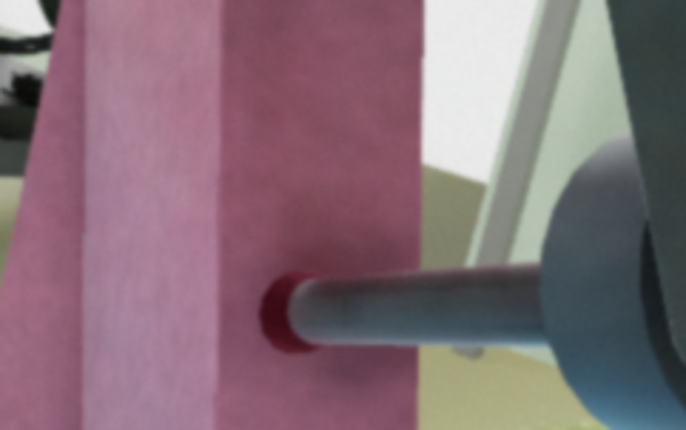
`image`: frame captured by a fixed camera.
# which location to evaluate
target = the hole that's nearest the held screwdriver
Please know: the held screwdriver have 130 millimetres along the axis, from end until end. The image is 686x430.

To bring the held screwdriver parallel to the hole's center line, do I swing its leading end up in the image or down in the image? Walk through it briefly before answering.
Leading end at (310, 311)
50 mm back along its center line: (612, 301)
If it were straight, that would be at (615, 409)
The difference has a component of 101.3 px up in the image
At about 15.0 px/mm, that's 101.3 / 15.0 = 6.8 mm
Its back end leans asin(6.8 / 50) = 8° that way, so its leading end points down in the image
So: up

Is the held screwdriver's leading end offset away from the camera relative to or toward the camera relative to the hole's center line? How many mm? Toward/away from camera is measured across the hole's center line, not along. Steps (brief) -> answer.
Leading end at (310, 311), hole at (300, 312)
Gap along the axis ≈ 2.1 mm
Pushed straight in, it lands at (302, 308)
Its miss has a component of 0.8 px away from the camera
Scale that way ≈ 9.08 px/mm
Offset = 0.8 / 9.08 = 0.1 mm
So: 0.1 mm away

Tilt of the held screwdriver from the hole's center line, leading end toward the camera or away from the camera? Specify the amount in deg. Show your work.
Leading end at (310, 311)
50 mm back along its center line: (612, 301)
If it were straight, that would be at (615, 409)
The difference has a component of 28.9 px toward the camera
At about 12.17 px/mm, that's 28.9 / 12.17 = 2.4 mm
Its back end leans asin(2.4 / 50) = 3° that way, so its leading end points away from the camera
So: 3° away

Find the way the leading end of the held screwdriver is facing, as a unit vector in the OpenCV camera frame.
[-0.43, 0.11, 0.89]

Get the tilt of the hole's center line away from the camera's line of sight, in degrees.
25

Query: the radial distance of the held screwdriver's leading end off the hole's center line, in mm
0.5
